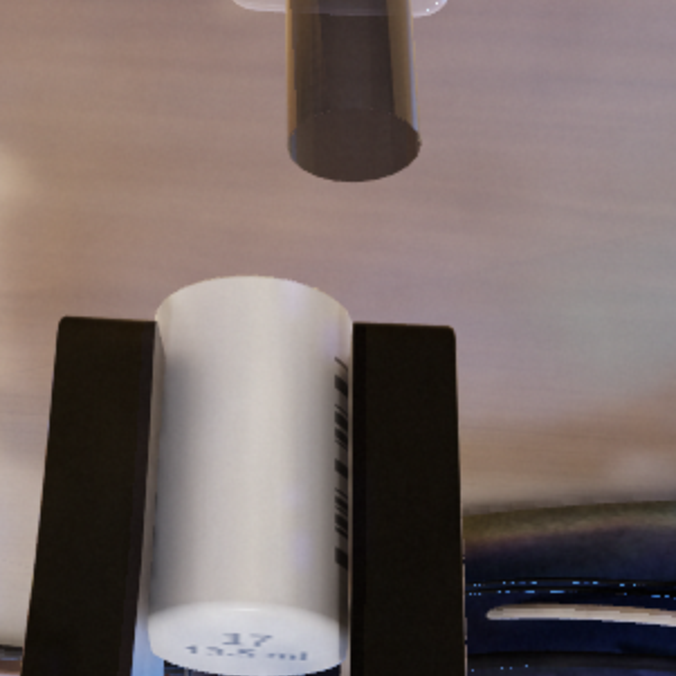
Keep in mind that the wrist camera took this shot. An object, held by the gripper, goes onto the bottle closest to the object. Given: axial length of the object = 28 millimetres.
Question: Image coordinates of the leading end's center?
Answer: [252, 323]
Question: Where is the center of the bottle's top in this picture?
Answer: [353, 146]
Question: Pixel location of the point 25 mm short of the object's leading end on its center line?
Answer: [246, 614]
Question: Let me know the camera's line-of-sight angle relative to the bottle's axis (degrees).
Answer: 56°
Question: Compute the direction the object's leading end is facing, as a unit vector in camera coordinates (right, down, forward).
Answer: [0.07, -0.78, 0.62]
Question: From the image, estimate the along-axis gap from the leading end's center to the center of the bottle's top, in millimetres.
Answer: 22 mm
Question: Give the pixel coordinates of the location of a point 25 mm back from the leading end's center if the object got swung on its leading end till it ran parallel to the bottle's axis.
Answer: [250, 614]
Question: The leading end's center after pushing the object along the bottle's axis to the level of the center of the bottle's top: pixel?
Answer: [255, 115]
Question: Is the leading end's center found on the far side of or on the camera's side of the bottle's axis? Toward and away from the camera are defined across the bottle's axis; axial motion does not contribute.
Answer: camera's side
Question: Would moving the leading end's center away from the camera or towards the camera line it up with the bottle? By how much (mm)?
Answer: away, 5 mm
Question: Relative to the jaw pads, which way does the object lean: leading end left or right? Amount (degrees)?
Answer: left, 1°
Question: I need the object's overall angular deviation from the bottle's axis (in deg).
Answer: 1°
